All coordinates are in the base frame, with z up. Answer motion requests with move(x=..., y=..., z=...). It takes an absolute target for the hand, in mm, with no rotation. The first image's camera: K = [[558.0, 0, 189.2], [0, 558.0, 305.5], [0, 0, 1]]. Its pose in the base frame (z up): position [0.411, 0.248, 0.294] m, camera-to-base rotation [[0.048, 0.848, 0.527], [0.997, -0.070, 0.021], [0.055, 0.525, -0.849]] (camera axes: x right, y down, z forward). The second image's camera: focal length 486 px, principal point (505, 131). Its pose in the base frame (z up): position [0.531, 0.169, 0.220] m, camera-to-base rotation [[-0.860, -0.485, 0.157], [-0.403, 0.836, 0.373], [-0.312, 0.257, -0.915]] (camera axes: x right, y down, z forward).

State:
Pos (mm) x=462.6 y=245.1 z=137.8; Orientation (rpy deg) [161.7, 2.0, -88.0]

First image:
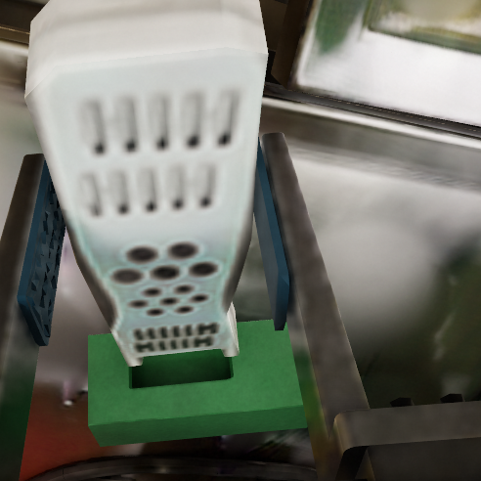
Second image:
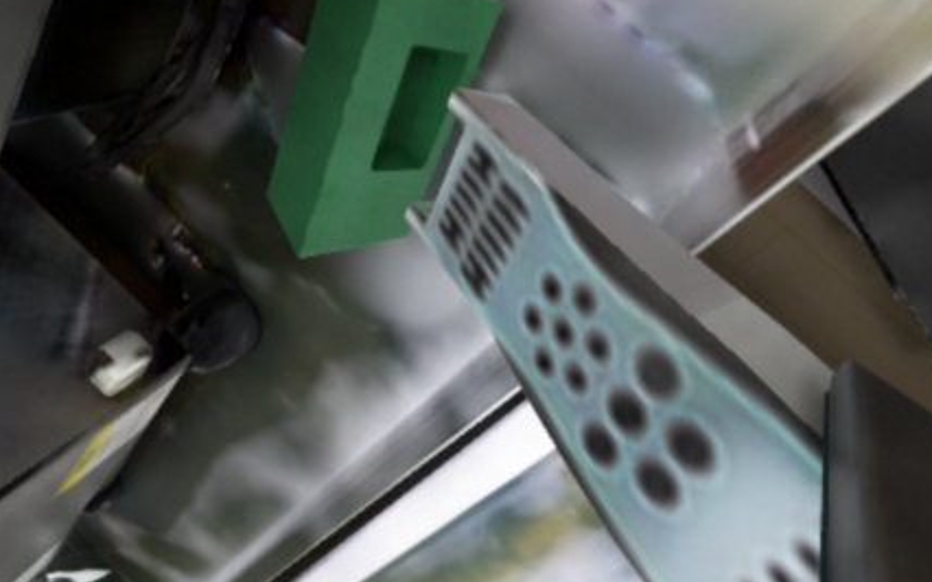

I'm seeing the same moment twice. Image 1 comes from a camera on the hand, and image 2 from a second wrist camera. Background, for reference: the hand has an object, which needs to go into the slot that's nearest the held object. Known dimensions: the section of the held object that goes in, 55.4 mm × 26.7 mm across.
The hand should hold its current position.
move(x=462.6, y=245.1, z=137.8)

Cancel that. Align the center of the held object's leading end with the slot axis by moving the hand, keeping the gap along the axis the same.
move(x=462.6, y=243.3, z=137.8)
